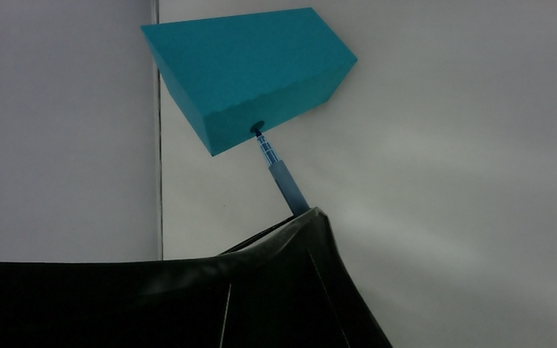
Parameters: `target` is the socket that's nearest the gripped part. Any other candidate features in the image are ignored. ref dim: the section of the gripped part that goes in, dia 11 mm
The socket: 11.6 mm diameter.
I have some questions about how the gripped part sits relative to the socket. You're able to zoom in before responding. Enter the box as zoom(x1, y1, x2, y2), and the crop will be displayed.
zoom(210, 70, 310, 170)
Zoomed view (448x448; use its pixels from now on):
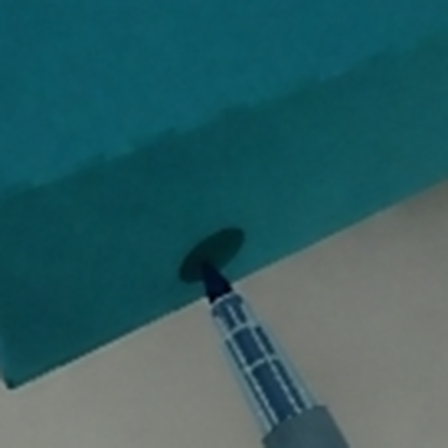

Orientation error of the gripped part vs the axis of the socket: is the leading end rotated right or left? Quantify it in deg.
right, 7°

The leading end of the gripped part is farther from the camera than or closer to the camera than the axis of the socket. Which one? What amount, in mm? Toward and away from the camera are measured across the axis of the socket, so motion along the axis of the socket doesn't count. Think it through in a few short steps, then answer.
Leading end at (205, 267), socket at (212, 256)
Gap along the axis ≈ 0.4 mm
Pushed straight in, it lands at (203, 265)
Its miss has a component of 2.1 px farther from the camera
Scale that way ≈ 2.92 px/mm
Offset = 2.1 / 2.92 = 0.7 mm
So: farther, 0.7 mm

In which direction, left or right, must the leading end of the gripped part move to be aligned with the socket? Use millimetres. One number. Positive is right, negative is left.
1.8

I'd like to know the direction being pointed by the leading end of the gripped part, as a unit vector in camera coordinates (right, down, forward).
[-0.49, -0.87, 0.11]

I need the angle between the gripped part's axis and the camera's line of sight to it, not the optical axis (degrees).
67°

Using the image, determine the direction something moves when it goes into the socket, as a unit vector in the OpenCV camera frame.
[-0.58, -0.80, 0.12]

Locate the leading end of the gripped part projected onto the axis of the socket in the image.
(213, 258)

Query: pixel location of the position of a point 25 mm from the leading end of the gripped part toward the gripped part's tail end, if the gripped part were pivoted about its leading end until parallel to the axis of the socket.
(304, 401)
